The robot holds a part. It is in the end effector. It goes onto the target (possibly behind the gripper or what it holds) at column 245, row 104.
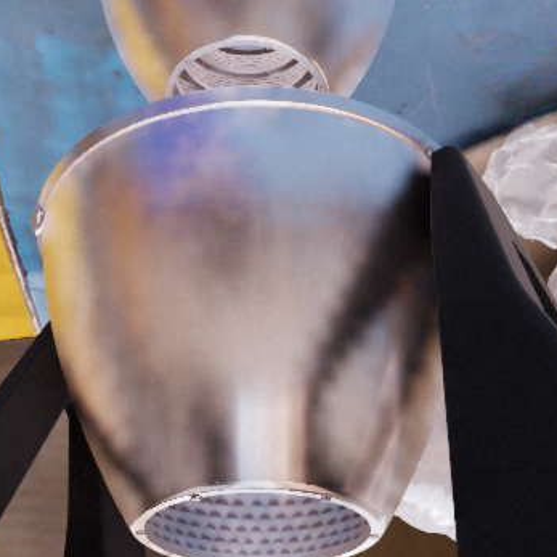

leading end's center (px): (255, 244)
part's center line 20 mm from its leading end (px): (256, 354)
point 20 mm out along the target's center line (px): (244, 182)
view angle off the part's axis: 53.6 degrees
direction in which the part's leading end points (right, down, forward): [0.01, -0.73, 0.68]
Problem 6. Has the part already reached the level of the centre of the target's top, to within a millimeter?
no
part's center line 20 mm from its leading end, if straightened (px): (255, 353)
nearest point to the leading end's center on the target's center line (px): (243, 234)
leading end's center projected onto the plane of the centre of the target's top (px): (256, 114)
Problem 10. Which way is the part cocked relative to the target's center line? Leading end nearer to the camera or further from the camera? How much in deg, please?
nearer, 0.3 degrees
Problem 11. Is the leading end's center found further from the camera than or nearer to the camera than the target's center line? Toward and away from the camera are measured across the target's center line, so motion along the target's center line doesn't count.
further
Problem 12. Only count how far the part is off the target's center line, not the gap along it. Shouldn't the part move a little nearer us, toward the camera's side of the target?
Yes
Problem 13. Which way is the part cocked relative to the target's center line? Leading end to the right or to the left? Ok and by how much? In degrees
left, 0.4 degrees
